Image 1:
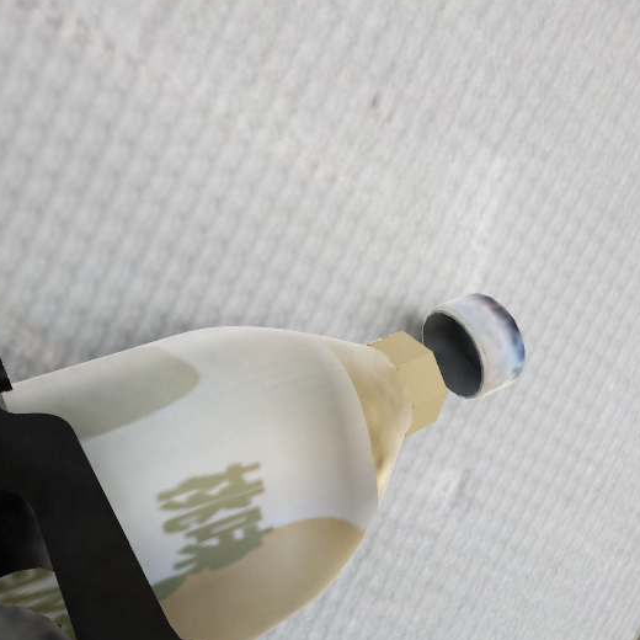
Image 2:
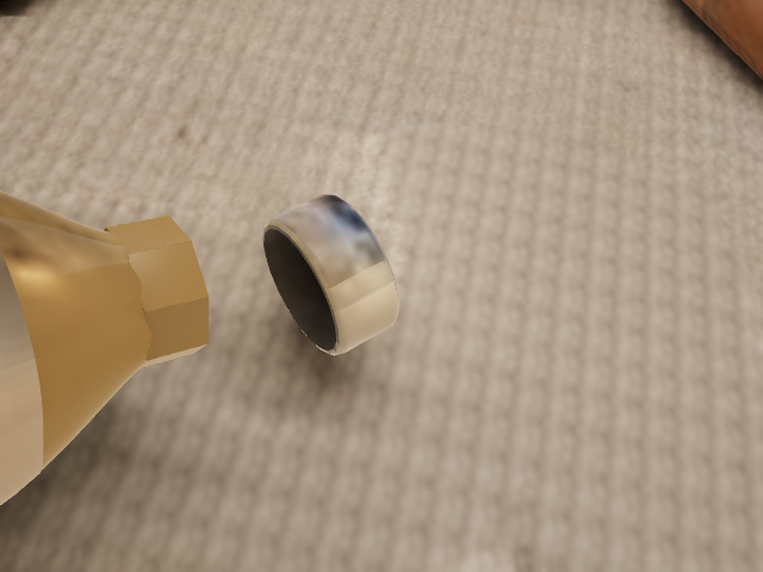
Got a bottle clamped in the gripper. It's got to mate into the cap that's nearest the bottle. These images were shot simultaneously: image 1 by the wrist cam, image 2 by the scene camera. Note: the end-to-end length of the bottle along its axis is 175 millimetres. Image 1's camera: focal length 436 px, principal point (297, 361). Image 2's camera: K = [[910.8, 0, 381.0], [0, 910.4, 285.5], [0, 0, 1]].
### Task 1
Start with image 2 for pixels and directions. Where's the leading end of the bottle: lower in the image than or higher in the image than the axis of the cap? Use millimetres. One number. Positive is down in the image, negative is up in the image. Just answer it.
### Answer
-12.6
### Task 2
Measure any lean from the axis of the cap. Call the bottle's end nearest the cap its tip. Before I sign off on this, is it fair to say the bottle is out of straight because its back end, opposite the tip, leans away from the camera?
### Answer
No
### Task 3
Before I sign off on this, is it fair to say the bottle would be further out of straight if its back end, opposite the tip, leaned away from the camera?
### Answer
No
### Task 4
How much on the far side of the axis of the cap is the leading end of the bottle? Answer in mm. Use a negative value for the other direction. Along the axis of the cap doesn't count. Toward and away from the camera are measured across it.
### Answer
-9.6
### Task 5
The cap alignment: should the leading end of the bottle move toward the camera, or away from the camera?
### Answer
away
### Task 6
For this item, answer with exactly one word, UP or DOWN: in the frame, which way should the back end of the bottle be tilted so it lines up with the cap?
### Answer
DOWN
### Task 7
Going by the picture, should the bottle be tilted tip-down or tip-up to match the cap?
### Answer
tip-up
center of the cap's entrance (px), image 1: (450, 355)
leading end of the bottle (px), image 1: (407, 378)
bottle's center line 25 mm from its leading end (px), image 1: (342, 407)
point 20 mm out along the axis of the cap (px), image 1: (401, 375)
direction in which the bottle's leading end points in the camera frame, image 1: [0.83, -0.31, 0.45]
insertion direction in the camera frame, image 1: [0.91, -0.36, 0.21]
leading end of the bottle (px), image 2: (181, 285)
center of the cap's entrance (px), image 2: (299, 290)
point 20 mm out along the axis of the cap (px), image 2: (223, 329)
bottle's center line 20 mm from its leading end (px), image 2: (87, 308)
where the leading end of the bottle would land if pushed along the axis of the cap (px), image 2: (285, 235)
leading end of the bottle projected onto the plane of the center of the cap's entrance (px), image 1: (476, 348)
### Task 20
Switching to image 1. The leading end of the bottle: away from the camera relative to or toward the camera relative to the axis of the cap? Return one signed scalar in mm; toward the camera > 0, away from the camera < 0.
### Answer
15.8
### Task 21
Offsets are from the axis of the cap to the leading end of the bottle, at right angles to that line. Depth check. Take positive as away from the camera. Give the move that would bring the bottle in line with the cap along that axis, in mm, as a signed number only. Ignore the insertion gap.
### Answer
+15.8
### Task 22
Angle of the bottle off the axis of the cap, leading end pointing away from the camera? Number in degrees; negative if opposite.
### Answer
14.8
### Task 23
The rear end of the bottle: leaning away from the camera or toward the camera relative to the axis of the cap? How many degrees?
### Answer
14.8° toward
